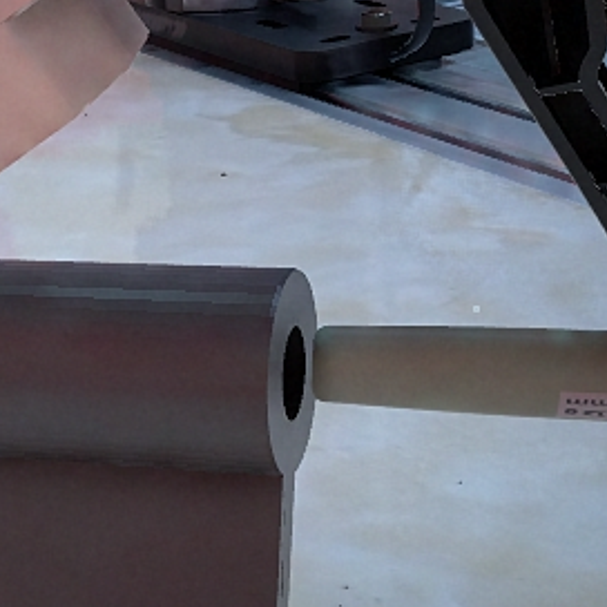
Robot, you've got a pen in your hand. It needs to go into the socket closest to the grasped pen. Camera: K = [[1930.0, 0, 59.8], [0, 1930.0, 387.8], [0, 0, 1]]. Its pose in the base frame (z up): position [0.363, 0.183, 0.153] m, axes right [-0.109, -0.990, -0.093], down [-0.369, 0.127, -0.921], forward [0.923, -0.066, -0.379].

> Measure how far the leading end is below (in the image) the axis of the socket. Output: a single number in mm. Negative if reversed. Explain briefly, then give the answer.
Leading end at (312, 363), socket at (294, 373)
Gap along the axis ≈ 2.7 mm
Pushed straight in, it lands at (291, 362)
Its miss has a component of 11.0 px up in the image
Scale that way ≈ 7.78 px/mm
Offset = 11.0 / 7.78 = 1.4 mm
Answer: -1.4
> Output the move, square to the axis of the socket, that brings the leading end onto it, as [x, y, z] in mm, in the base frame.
[0.8, -0.4, -1.9]
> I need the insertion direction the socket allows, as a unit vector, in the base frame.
[0.45, 0.89, 0.00]
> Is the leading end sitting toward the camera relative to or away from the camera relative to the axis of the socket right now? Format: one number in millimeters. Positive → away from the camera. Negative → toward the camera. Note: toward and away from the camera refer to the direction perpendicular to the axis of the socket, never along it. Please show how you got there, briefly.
Leading end at (312, 363), socket at (294, 373)
Gap along the axis ≈ 2.7 mm
Pushed straight in, it lands at (291, 362)
Its miss has a component of 2.9 px toward the camera
Scale that way ≈ 1.89 px/mm
Offset = 2.9 / 1.89 = 1.5 mm
Answer: -1.5
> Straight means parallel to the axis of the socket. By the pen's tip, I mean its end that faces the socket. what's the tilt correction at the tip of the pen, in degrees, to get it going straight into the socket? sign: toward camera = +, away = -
-13°
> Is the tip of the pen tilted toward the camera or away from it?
toward
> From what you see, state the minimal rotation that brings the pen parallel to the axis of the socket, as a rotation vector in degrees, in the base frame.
[-4, 2, -12]
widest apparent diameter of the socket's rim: 95 px
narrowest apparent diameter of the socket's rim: 23 px
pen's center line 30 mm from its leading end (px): (552, 373)
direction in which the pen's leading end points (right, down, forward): [-0.99, -0.05, 0.14]
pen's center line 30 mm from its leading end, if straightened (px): (552, 374)
